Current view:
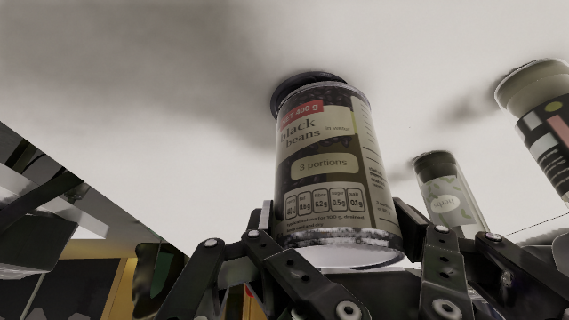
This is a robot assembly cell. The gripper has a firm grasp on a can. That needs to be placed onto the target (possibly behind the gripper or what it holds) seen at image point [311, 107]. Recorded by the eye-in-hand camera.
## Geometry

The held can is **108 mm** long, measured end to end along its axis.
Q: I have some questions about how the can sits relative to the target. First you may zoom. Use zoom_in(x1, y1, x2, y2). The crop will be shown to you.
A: zoom_in(210, 20, 510, 320)
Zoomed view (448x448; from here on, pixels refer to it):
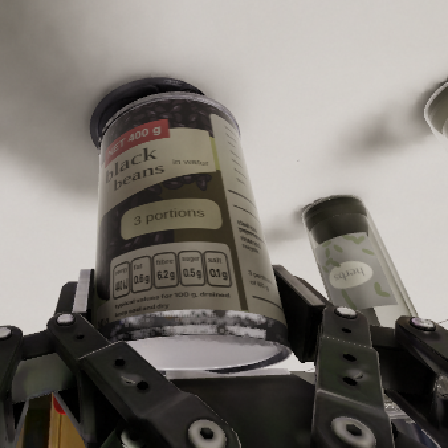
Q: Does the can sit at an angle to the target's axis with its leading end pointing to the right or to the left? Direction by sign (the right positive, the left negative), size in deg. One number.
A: 1
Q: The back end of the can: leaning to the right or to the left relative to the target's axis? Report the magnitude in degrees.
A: 1 degree left
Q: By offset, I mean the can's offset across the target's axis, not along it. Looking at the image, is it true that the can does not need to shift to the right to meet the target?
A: Yes
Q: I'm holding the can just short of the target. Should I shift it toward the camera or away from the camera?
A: I should shift it toward the camera.
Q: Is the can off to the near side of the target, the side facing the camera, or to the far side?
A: far
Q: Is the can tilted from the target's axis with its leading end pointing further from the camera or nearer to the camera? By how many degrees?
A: 1 degree further
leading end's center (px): x=167, y=148
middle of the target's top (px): x=151, y=130
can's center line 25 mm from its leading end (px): x=171, y=184
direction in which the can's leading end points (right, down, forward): [0.01, -0.83, 0.55]
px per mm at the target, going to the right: 1.8
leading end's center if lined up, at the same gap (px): x=152, y=143
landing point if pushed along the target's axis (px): x=166, y=135
